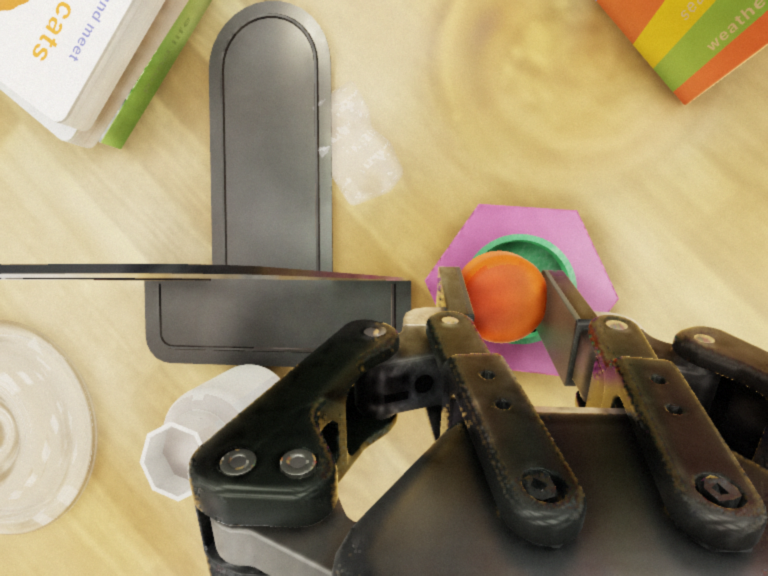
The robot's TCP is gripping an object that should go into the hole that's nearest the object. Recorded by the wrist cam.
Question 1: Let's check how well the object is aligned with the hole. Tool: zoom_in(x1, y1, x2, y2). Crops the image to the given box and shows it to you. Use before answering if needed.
zoom_in(360, 130, 620, 390)
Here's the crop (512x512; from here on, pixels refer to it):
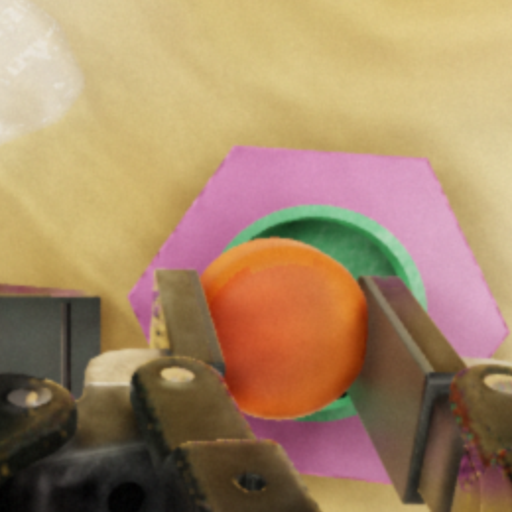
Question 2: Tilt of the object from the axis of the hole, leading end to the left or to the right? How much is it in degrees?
10 deg left
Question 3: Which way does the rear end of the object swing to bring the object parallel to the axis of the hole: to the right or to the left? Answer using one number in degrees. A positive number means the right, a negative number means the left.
-10
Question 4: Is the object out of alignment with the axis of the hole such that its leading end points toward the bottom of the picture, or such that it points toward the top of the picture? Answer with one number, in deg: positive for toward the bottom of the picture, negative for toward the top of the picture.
-10
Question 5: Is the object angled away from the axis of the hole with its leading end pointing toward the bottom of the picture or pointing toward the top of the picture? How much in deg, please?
10 deg up
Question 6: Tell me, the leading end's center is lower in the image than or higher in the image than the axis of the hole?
lower
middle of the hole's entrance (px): (312, 313)
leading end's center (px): (268, 320)
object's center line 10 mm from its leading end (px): (282, 334)
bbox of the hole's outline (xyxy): [214, 216, 414, 410]
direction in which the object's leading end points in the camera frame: [0.00, -0.22, 0.98]
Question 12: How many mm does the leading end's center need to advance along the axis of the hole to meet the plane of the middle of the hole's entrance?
Can't tell exactly from nearly end-on: roughly 0 to 14 mm. A side view would help.
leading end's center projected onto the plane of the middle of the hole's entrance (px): (266, 318)
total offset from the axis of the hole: 8.3 mm
